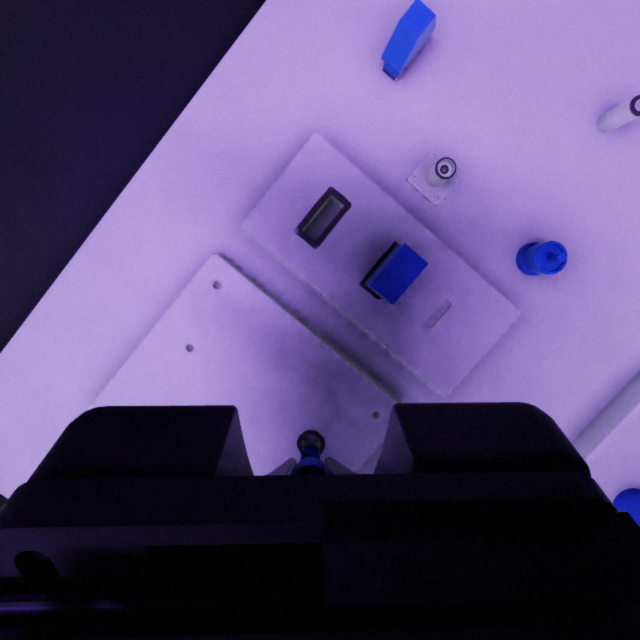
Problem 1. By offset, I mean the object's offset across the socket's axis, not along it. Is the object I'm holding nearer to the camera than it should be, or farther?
It's farther than it should be.
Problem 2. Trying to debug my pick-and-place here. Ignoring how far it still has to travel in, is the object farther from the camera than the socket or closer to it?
Farther
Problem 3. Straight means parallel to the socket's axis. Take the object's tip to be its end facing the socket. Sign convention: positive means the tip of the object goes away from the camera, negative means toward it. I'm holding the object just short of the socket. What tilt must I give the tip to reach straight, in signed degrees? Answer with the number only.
-4.1
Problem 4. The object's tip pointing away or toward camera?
away
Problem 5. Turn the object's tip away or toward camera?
toward
